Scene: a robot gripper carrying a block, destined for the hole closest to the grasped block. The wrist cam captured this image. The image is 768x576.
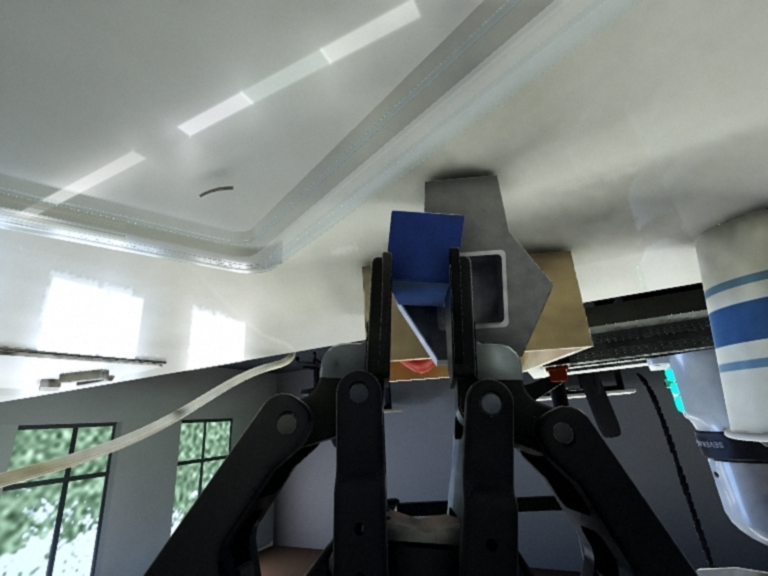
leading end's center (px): x=424, y=276
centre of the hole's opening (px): x=472, y=289
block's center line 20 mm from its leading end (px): x=424, y=256
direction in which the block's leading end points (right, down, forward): [0.10, 0.32, 0.94]
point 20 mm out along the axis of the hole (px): x=478, y=270
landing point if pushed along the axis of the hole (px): x=424, y=278
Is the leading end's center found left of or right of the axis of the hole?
left
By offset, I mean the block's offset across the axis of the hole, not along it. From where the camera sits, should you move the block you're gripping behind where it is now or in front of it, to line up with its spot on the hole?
In front
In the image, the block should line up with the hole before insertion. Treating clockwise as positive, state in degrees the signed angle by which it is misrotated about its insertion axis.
+6°
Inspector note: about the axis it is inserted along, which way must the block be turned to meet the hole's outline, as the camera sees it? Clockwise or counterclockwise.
counterclockwise
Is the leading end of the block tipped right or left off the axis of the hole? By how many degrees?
1° left
